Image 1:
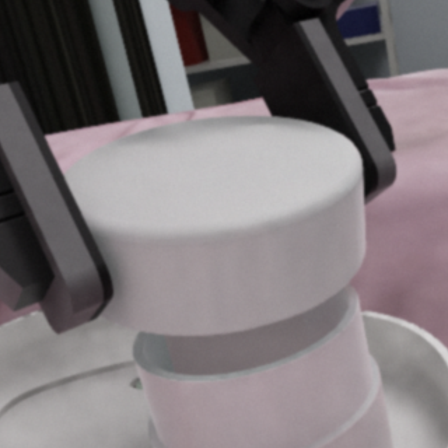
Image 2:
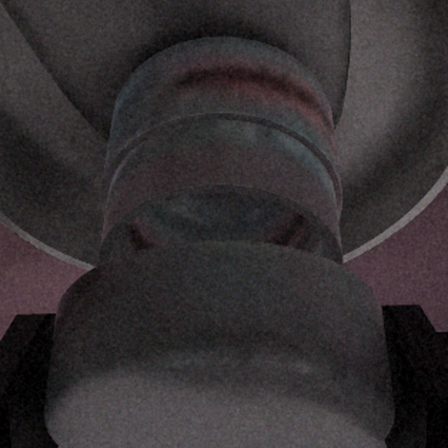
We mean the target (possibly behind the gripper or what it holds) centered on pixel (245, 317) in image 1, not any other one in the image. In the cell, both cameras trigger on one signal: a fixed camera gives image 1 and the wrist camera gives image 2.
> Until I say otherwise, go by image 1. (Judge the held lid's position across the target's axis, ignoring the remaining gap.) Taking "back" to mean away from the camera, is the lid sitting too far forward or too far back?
too far back
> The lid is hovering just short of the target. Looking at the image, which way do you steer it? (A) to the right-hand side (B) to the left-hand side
A
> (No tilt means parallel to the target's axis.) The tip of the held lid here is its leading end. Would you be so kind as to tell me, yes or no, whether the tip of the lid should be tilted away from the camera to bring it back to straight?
No
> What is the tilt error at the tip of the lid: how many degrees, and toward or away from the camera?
9° away from the camera
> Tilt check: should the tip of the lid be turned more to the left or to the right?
right
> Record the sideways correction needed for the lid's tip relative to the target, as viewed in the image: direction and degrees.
Right, 5°
